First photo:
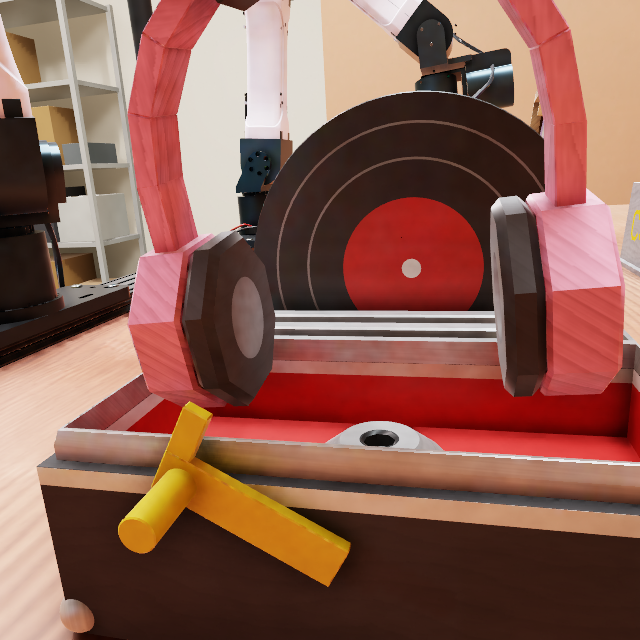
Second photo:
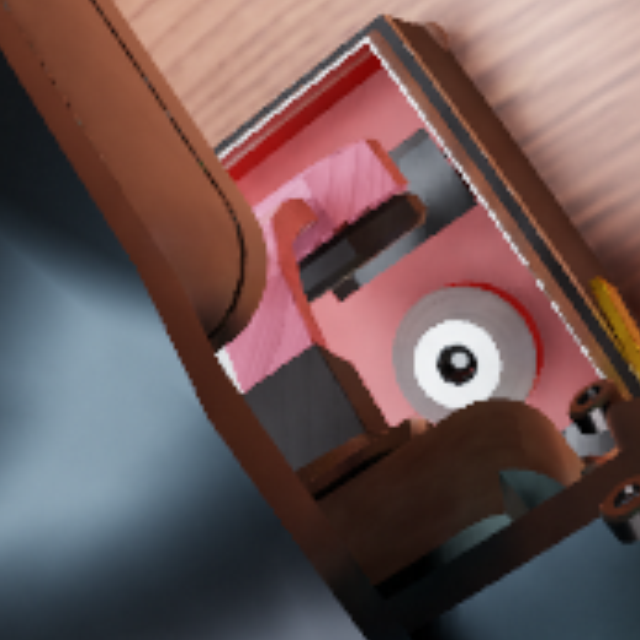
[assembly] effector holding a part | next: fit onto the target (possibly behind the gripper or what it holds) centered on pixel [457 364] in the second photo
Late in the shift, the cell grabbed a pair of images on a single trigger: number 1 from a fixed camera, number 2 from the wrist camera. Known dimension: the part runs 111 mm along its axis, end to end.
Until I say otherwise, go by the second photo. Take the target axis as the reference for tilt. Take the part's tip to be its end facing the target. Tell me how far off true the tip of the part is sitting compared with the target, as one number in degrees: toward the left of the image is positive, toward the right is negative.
8.9°
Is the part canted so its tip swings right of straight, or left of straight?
Left
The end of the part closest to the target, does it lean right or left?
It leans left.
